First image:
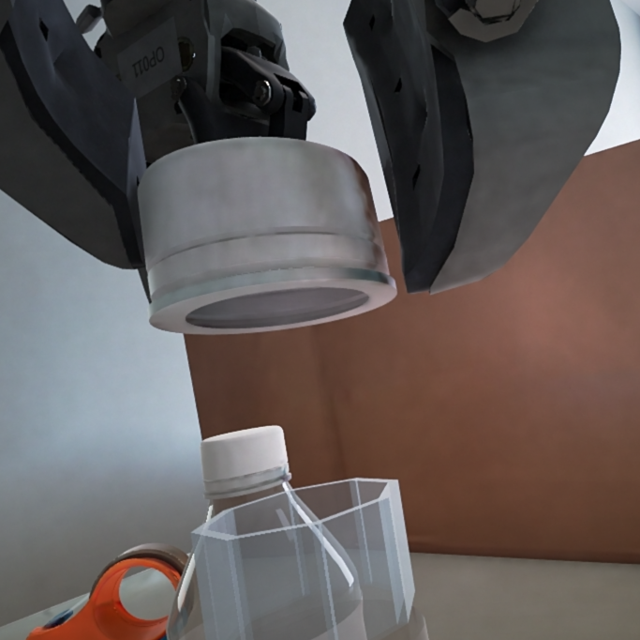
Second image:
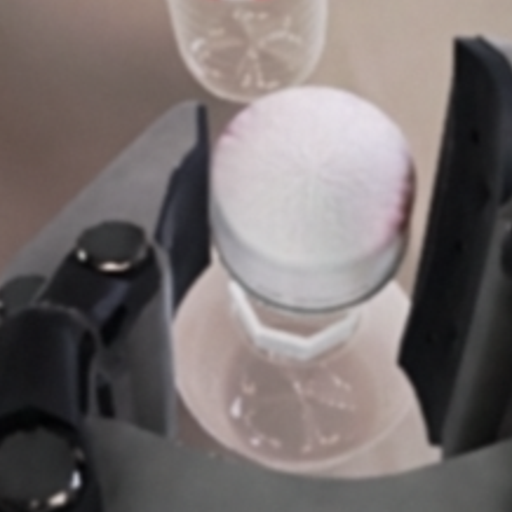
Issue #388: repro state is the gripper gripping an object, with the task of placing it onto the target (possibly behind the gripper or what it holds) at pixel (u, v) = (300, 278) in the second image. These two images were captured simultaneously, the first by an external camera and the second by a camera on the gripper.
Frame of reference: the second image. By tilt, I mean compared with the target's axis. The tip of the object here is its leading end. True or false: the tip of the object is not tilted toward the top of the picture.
True
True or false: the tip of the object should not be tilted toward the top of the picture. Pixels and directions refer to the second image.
False
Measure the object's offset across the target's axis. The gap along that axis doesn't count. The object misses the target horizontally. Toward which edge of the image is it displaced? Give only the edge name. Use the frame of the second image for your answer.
right
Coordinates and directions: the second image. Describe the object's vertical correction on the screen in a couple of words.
Move it down
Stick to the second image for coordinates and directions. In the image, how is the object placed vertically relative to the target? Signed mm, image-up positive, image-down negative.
+2.8 mm
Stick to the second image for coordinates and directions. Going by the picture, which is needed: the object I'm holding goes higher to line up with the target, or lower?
lower
